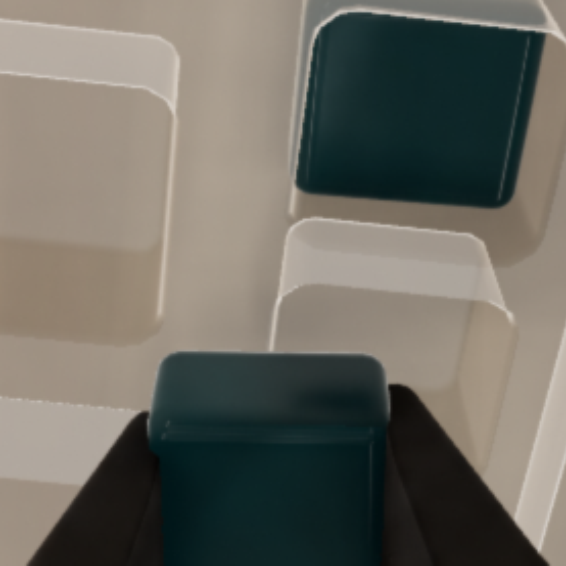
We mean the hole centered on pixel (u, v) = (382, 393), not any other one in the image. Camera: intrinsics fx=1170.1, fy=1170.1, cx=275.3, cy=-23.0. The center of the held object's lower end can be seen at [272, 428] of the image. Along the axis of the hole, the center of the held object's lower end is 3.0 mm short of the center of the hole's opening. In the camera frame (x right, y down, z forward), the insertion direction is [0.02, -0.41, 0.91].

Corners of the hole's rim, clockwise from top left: [278, 282], [523, 308], [477, 494], [252, 471]
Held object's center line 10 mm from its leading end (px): [269, 517]
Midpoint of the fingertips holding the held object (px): [272, 449]
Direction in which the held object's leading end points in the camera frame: [0.03, -0.40, 0.92]
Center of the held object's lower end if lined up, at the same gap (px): [384, 417]
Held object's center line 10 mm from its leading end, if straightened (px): [270, 518]
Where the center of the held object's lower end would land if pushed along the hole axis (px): [273, 404]
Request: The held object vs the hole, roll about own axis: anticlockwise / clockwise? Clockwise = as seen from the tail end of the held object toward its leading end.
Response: Anticlockwise
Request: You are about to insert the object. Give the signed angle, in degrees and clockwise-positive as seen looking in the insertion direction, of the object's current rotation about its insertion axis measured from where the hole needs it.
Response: -7°
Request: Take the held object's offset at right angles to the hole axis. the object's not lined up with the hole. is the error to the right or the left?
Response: to the left
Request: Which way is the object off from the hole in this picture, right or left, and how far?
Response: Left, 10.3 mm
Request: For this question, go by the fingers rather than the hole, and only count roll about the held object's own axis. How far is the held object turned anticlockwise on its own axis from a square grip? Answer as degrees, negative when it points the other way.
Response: 1
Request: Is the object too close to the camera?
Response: No.
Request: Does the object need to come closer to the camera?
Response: Yes.
